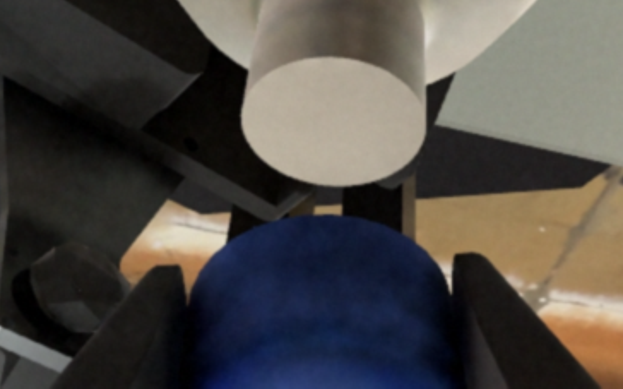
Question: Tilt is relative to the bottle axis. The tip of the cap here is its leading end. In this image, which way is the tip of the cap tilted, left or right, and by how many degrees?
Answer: Left, 4 degrees
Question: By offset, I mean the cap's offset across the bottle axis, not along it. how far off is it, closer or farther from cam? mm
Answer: closer, 1.7 mm
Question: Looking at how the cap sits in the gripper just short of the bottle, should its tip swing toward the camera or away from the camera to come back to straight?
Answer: Its tip should swing 11° toward the camera.
